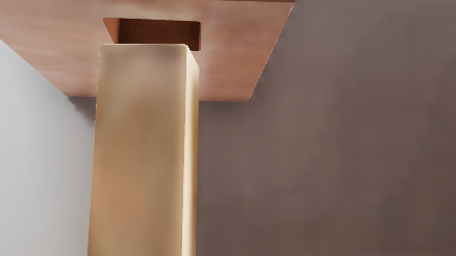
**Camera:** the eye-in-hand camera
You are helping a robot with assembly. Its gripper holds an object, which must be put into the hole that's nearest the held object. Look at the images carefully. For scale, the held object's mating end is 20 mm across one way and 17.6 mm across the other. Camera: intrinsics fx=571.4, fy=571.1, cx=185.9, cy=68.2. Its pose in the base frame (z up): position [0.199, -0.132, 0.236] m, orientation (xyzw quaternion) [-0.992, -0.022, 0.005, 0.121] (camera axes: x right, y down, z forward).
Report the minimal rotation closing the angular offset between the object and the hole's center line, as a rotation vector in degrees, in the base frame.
[-2, 0, -1]
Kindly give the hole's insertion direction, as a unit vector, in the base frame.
[-0.01, 1.00, 0.00]
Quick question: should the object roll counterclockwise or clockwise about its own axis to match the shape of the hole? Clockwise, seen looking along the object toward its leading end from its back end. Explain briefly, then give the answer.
Across its leading end, its midline runs from (111, 54) to (194, 53)
Matched to the hole, that would run from (110, 53) to (194, 55)
So it's rolled about 7° counterclockwise
Final answer: Clockwise
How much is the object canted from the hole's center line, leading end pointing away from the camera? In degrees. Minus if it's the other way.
-2
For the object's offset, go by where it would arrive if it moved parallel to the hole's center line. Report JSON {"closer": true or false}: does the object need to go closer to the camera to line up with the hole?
{"closer": true}
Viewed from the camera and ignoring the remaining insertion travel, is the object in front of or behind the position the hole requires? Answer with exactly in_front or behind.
behind
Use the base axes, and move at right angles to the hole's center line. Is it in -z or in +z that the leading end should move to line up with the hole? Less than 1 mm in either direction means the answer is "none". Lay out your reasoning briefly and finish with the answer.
Move right ≈ 0.3 mm, along [1.00, 0.01, -0.08]
Move away from the camera ≈ -2.4 mm, along [-0.08, 0.00, -1.00]
z: 0.3 × -0.08 + -2.4 × -1.0 = 2.4 mm
Final answer: +z
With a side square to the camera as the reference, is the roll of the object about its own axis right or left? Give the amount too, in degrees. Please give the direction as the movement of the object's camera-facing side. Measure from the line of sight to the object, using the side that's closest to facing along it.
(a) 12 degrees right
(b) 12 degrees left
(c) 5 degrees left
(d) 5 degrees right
b
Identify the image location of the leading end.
(152, 54)
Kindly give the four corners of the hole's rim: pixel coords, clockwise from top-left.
(101, 17), (201, 20), (200, 51), (116, 48)
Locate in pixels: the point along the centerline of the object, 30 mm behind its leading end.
(146, 202)
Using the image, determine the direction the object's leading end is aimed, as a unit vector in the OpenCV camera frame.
[0.03, -0.98, 0.20]
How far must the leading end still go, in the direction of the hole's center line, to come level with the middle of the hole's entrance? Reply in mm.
3.3 mm
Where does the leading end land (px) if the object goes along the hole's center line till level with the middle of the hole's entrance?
(153, 38)
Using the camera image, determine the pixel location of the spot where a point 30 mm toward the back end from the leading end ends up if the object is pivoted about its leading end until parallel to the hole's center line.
(144, 202)
